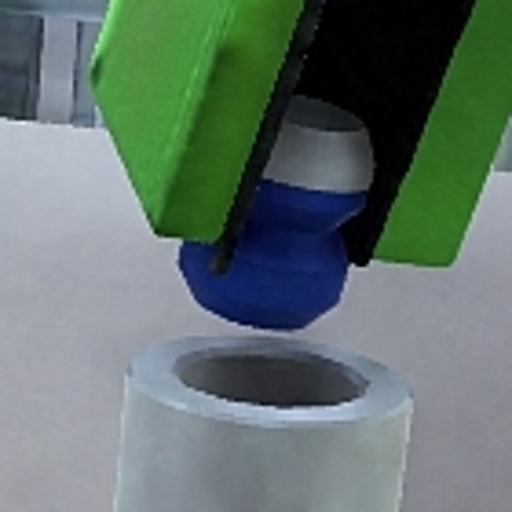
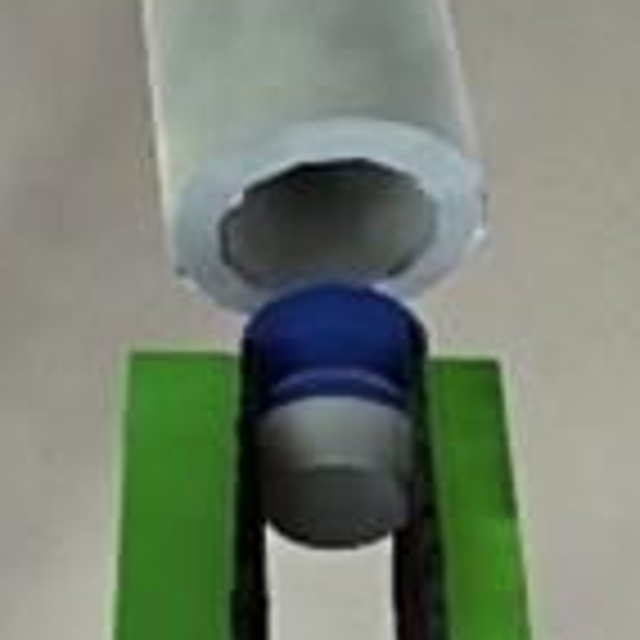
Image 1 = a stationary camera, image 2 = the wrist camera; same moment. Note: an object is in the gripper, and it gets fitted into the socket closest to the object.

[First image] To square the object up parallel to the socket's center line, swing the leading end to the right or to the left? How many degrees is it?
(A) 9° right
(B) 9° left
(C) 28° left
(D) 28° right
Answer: A

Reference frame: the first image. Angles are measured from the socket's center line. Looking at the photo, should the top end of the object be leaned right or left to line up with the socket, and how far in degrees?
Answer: Left, 9°

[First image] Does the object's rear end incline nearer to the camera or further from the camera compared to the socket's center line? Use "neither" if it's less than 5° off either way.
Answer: neither

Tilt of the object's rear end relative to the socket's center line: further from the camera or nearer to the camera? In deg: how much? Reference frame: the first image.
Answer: 2° nearer

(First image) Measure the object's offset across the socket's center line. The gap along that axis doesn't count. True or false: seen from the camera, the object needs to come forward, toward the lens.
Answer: True

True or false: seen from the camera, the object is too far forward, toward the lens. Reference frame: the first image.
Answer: False
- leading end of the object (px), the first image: x=250, y=307
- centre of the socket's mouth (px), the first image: x=269, y=376
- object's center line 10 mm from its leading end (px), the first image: x=283, y=186
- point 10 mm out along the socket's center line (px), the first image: x=282, y=249
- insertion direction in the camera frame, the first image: [-0.06, 0.93, 0.37]
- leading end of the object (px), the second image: x=334, y=322
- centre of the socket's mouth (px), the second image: x=329, y=231
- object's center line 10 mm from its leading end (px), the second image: x=334, y=436
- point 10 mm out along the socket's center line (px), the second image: x=348, y=351
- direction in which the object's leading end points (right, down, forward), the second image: [-0.02, -0.79, 0.62]
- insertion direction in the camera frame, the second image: [-0.14, -0.84, 0.53]
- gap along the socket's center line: 4 mm
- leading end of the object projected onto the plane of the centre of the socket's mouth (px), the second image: x=327, y=277
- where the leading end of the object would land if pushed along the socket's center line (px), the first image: x=245, y=355
